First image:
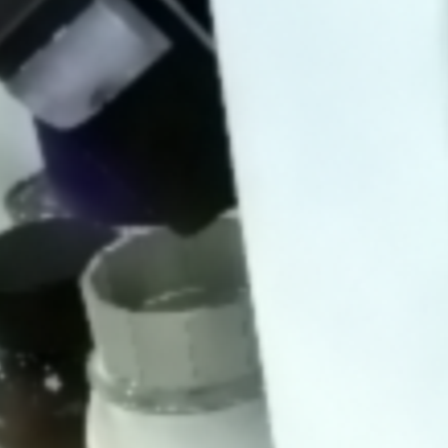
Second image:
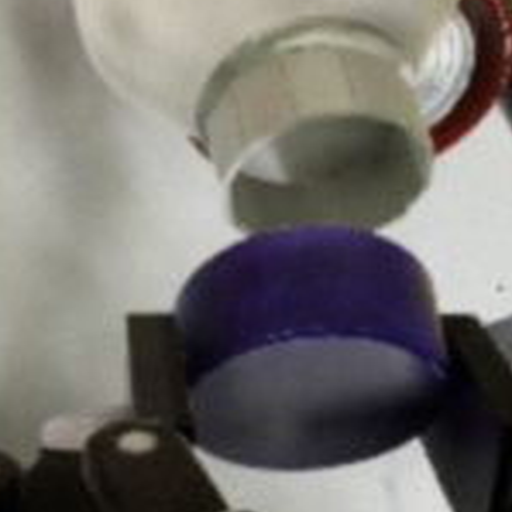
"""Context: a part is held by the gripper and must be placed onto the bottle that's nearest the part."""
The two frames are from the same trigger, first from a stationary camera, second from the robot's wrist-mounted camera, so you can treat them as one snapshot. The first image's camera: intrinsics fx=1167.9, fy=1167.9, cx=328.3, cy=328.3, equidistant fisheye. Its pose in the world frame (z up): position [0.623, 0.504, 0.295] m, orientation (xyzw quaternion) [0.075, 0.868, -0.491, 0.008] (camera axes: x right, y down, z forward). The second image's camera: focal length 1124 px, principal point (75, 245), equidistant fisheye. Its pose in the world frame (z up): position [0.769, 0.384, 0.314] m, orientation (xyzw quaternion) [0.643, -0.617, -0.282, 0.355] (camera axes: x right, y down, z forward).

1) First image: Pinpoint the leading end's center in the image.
(178, 161)
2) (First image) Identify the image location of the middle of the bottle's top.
(183, 263)
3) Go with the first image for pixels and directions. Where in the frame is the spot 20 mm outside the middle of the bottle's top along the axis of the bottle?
(165, 158)
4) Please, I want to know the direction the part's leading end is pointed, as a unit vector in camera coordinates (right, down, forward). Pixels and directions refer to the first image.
[0.10, 0.79, 0.60]
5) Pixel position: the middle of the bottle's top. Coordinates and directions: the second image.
(328, 185)
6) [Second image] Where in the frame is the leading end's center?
(302, 309)
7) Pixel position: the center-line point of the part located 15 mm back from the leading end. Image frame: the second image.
(311, 394)
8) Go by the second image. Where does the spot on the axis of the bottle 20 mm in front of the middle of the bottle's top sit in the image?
(355, 285)
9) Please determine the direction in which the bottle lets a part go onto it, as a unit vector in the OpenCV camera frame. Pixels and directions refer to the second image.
[-0.08, -0.80, 0.59]
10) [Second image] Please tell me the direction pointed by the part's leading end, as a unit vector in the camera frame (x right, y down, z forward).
[0.02, -0.79, 0.62]
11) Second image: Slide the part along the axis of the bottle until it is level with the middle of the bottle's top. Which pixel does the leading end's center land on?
(275, 194)
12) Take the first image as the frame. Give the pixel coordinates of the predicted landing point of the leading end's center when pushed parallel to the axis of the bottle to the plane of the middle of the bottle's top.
(197, 285)
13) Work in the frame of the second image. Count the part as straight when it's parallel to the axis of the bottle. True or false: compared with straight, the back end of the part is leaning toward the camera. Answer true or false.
true
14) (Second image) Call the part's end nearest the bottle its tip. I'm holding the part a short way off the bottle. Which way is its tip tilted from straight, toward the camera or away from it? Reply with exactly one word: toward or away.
away
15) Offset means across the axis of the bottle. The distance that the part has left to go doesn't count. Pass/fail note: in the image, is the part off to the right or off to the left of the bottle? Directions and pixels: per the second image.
Off to the left
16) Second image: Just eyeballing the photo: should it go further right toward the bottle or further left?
It should go further right.
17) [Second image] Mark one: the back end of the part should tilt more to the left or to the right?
right
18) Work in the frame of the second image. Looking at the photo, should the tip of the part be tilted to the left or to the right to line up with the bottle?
To the left.
